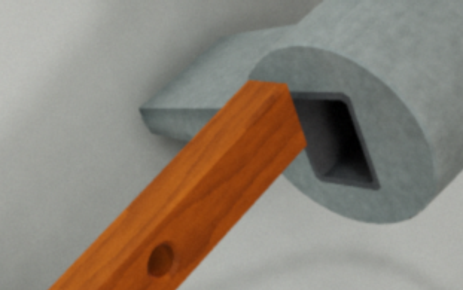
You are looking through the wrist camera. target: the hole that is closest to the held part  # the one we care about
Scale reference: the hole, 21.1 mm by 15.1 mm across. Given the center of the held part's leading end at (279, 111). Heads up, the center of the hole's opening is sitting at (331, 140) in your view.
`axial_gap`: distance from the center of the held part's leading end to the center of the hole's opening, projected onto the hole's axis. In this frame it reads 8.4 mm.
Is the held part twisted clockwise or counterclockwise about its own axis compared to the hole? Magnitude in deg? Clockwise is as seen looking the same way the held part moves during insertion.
clockwise, 7°
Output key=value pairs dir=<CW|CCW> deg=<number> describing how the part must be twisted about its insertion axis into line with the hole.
dir=CCW deg=7
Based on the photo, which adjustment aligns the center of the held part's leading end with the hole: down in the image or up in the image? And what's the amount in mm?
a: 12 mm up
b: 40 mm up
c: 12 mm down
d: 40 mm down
c
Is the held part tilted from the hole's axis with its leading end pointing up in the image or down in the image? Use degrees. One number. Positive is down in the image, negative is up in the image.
-4
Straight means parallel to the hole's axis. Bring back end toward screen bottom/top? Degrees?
Toward screen top, 4°
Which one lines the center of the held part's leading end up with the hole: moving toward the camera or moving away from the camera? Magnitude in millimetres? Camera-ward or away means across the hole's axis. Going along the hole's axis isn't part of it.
away, 7 mm
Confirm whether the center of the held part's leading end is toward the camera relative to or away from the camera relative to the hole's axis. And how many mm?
toward, 7 mm
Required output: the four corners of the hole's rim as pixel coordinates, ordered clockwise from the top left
(288, 98), (345, 100), (374, 183), (318, 175)
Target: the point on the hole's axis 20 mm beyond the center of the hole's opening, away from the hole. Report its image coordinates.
(268, 199)
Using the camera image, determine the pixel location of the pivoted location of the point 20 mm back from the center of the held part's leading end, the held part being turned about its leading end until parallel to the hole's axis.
(211, 173)
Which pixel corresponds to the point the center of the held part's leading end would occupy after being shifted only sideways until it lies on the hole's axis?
(305, 165)
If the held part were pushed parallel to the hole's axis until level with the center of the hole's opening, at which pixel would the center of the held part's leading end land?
(306, 86)
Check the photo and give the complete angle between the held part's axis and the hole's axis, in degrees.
4°
